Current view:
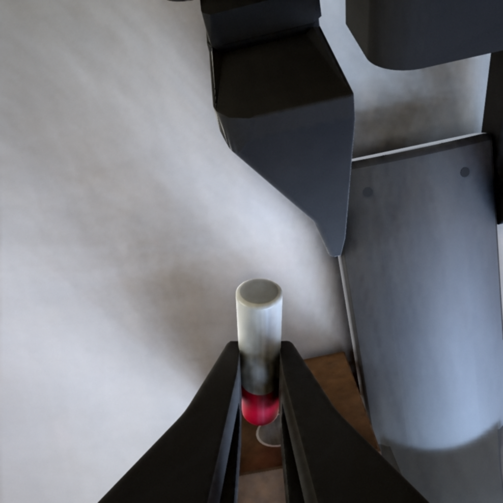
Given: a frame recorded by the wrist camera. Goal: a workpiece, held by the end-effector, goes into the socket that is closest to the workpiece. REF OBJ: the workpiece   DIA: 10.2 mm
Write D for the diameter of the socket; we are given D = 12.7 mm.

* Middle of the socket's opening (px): (280, 428)
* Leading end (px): (260, 412)
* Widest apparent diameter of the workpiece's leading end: 36 px
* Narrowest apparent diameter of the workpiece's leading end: 32 px
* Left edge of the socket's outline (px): (258, 435)
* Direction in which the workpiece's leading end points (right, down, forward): [0.02, 0.82, 0.56]
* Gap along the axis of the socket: 6 mm
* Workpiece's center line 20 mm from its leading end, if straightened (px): (242, 348)
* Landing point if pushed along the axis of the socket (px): (265, 431)
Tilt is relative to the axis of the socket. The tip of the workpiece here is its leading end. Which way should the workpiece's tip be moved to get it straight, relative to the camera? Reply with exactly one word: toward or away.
toward
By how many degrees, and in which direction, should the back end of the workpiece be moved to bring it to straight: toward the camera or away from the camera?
23°, away from the camera
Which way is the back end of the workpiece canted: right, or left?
It's canted right.
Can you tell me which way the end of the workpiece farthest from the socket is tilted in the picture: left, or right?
Right
